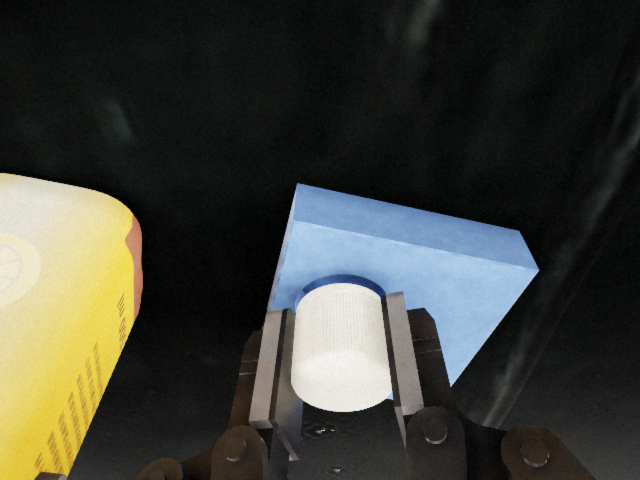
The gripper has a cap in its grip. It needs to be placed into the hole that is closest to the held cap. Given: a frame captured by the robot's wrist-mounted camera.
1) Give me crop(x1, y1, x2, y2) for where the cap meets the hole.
crop(210, 220, 440, 450)
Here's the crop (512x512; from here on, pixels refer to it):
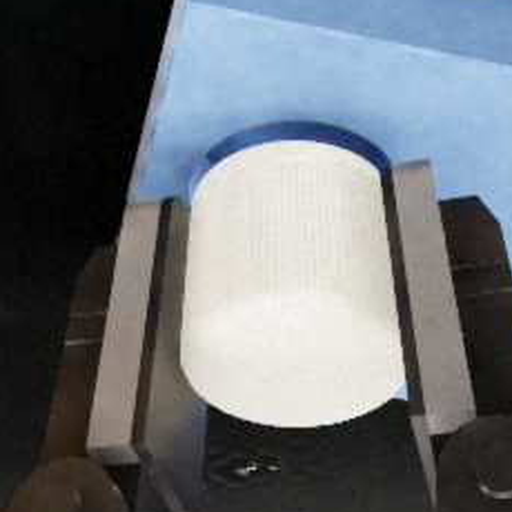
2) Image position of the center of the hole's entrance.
[294, 197]
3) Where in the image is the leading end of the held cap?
[293, 212]
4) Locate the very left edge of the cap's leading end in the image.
[191, 213]
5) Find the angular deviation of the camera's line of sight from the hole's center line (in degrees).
48
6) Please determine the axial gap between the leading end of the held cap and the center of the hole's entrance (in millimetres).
8.1
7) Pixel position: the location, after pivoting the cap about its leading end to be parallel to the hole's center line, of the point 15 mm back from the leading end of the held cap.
[294, 299]
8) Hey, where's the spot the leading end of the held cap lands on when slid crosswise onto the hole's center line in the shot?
[295, 238]
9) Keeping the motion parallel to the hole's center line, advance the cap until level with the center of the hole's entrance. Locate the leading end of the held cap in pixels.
[292, 170]
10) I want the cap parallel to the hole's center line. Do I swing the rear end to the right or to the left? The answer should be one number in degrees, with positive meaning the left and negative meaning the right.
0
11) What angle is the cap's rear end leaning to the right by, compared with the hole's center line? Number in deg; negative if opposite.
0
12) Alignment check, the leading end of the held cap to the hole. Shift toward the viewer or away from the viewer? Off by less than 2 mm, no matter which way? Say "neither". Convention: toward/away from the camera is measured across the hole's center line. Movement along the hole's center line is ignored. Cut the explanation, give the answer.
away
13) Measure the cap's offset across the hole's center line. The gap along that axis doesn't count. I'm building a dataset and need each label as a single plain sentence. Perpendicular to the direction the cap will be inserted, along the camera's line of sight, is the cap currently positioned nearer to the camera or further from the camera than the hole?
It is positioned nearer to the camera.
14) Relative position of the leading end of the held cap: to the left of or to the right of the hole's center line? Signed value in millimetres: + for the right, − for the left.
-0.2
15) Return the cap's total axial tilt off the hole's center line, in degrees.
0
